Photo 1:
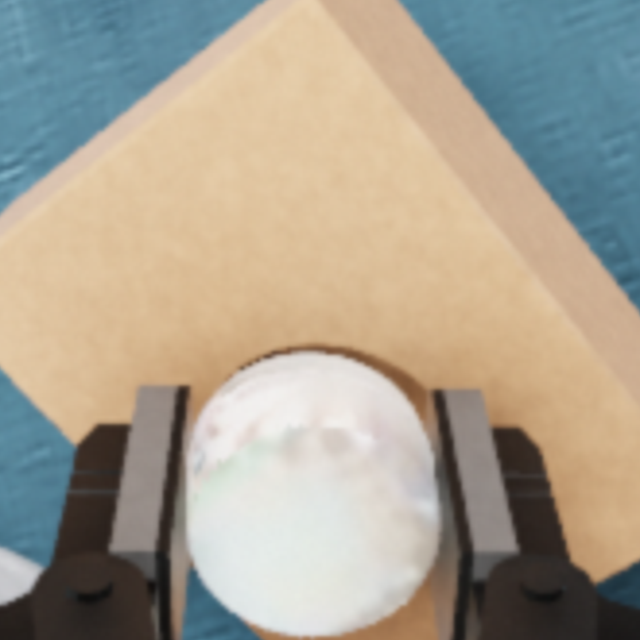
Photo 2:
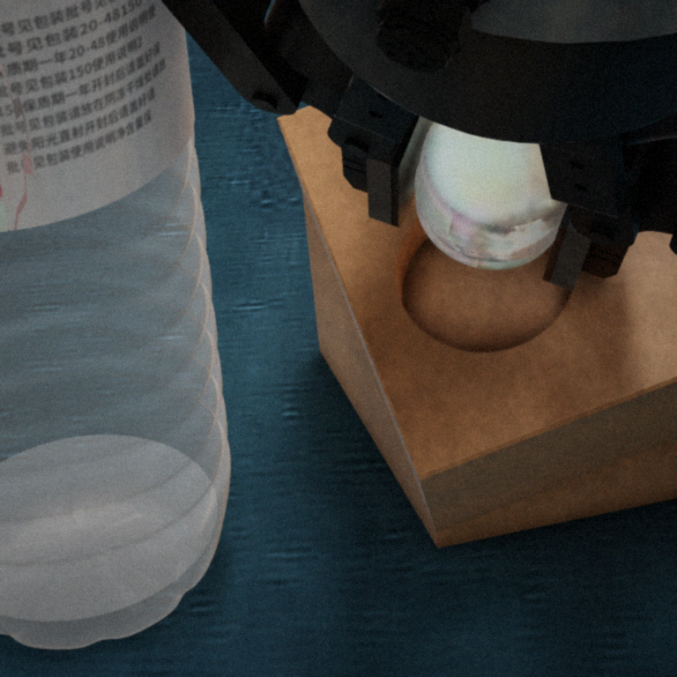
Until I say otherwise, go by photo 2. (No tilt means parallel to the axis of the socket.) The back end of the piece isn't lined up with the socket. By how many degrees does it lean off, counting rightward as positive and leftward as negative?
+11°
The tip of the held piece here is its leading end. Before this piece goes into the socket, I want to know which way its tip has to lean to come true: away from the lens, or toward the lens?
Toward the lens
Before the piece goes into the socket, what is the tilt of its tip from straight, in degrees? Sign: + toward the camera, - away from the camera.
-3°
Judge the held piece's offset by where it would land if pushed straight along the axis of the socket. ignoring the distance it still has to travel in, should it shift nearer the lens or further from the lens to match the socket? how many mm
nearer the lens, 8 mm
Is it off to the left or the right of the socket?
right
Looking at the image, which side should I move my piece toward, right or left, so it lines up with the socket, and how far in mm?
Left, 3 mm
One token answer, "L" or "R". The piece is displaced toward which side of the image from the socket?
R
